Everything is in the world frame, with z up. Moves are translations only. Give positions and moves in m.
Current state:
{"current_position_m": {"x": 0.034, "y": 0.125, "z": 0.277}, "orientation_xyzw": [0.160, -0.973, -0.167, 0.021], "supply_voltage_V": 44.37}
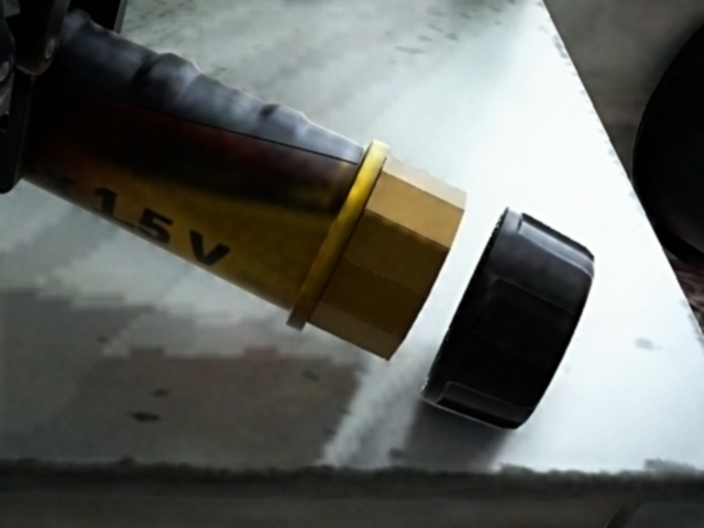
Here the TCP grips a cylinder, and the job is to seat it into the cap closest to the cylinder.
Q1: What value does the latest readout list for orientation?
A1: [0.160, -0.973, -0.167, 0.021]
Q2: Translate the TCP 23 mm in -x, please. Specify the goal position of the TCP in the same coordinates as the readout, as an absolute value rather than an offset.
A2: {"x": 0.011, "y": 0.125, "z": 0.277}
